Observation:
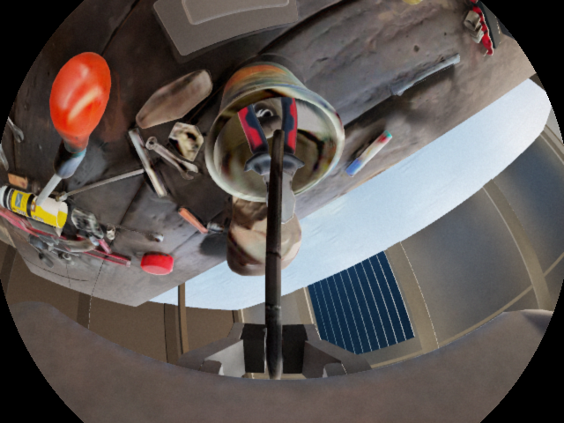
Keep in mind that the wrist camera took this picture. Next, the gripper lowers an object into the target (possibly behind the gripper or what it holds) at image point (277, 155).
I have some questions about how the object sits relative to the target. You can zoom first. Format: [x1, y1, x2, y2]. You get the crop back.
[100, 0, 420, 320]
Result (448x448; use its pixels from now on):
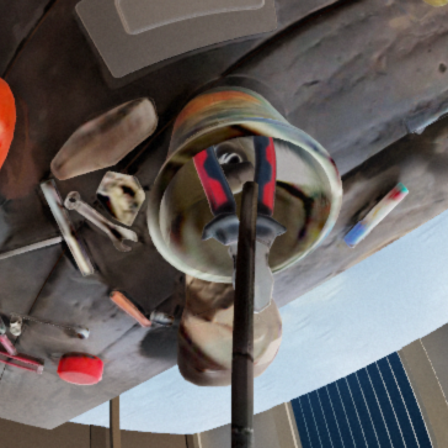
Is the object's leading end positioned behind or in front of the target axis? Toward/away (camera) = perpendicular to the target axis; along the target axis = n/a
In front
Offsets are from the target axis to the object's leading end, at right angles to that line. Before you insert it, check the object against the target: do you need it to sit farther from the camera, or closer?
Farther
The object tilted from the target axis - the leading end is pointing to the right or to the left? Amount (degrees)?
14 deg right
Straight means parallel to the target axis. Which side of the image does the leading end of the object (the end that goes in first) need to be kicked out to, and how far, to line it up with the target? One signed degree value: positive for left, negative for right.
14°
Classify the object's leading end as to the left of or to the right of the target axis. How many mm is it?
6.0 mm right
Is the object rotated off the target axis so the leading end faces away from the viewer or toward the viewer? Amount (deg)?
10 deg toward
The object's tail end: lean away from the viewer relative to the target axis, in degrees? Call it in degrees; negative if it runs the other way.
10
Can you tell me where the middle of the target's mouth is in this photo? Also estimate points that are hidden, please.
(248, 218)
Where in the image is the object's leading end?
(250, 186)
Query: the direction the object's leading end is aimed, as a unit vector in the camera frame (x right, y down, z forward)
[0.01, -0.92, 0.40]
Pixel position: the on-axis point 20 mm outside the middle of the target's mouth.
(255, 242)
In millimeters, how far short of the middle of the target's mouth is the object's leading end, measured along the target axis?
4.0 mm
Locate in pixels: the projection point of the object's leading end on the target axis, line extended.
(249, 222)
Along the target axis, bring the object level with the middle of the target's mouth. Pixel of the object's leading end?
(249, 182)
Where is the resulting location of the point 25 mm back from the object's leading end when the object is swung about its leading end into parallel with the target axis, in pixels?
(261, 217)
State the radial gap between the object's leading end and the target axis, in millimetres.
22.9
